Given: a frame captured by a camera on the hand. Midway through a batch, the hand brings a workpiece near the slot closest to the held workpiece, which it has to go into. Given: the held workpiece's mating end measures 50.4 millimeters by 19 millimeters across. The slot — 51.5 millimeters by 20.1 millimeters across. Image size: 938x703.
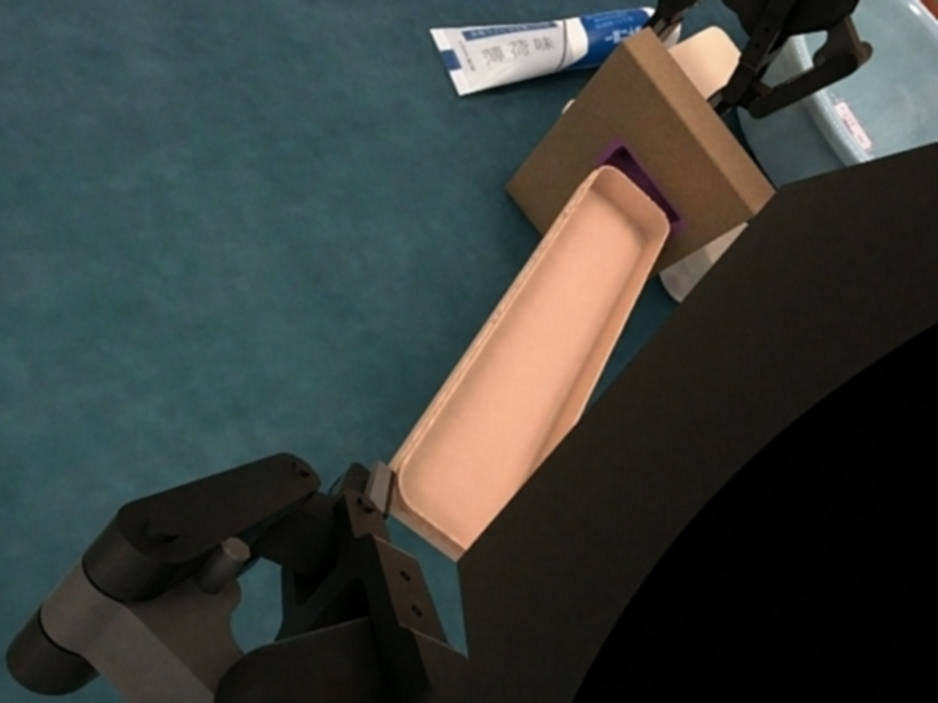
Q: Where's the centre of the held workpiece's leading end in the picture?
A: [629, 198]

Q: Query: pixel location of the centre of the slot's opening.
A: [639, 192]

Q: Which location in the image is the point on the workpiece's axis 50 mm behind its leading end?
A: [595, 256]

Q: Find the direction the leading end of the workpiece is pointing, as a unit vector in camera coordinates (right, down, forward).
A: [0.48, -0.70, 0.53]

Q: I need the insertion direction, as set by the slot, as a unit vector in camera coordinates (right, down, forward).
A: [0.69, -0.55, 0.47]

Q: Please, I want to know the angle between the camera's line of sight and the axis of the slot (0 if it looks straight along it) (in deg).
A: 39°

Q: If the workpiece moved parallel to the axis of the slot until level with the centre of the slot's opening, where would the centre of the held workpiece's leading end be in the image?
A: [641, 189]

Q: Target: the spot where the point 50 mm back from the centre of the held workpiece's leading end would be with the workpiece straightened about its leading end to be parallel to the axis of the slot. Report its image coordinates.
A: [571, 242]

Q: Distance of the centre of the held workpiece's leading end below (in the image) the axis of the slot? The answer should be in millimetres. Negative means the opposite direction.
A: -1

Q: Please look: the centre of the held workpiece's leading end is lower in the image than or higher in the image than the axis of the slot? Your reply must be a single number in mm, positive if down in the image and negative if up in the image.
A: -1

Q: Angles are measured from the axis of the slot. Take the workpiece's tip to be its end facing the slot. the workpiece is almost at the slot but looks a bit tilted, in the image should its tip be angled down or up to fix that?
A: its tip should be angled down.

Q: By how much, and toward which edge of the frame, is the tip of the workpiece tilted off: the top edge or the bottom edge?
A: 14° toward the top edge

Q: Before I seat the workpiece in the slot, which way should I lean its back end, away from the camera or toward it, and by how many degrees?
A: Away from the camera, by 6 degrees.
